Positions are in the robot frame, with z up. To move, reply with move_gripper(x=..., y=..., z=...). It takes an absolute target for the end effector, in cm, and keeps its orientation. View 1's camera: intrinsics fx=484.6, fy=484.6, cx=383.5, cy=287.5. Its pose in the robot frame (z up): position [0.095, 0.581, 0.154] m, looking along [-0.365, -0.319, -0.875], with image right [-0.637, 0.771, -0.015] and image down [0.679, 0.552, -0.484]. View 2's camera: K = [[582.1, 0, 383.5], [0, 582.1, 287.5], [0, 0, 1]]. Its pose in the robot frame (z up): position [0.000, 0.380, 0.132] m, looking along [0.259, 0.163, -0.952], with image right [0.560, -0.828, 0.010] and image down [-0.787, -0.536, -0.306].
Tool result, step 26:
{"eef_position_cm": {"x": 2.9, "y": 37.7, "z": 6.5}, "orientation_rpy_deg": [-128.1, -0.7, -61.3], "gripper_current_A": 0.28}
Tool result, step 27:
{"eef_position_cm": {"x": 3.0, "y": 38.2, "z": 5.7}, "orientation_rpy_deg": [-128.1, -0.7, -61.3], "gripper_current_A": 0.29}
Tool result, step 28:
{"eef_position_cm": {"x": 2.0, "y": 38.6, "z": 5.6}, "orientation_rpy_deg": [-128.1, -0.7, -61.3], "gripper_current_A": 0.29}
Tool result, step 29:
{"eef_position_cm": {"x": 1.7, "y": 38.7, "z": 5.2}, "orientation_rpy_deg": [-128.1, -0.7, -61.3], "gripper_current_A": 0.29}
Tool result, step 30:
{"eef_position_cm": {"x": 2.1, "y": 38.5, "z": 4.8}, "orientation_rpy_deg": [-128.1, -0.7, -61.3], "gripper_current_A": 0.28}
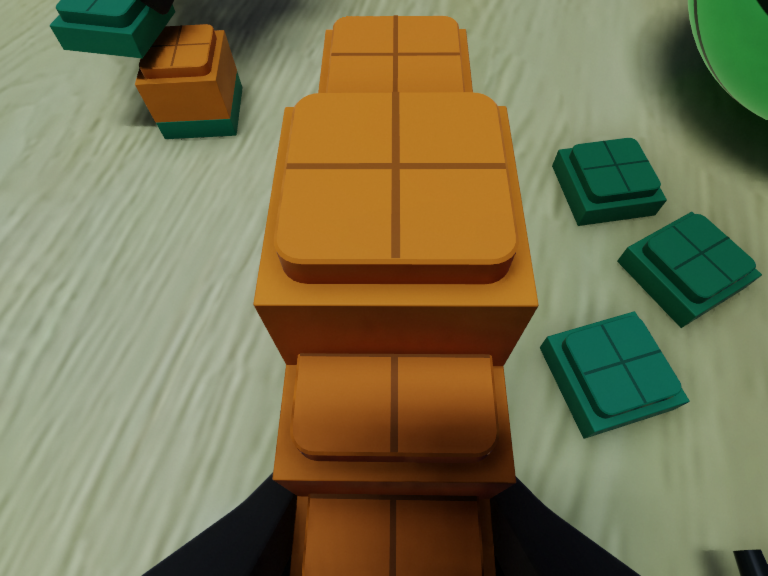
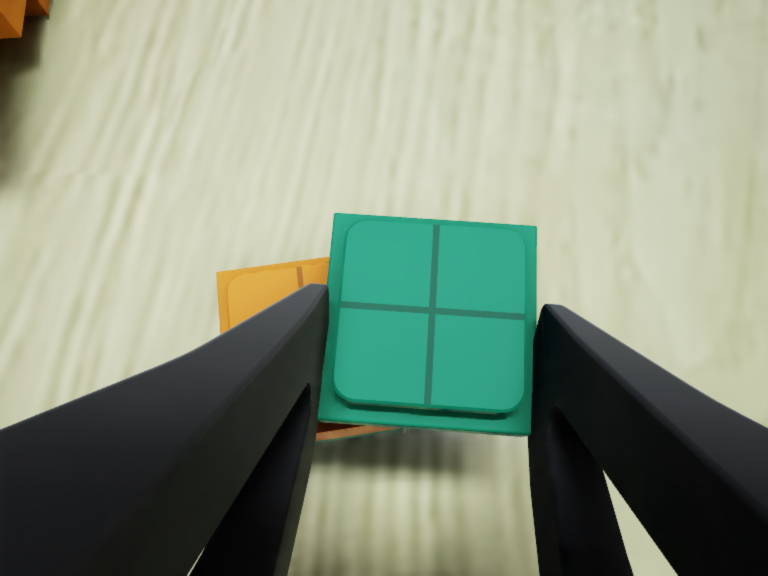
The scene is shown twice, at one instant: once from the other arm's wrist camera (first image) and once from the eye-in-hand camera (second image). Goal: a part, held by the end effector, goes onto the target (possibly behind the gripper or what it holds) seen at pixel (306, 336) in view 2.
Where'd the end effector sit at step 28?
{"x": 2.0, "y": 38.6, "z": 5.6}
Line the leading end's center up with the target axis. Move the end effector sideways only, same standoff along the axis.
move_gripper(x=1.0, y=40.2, z=4.8)
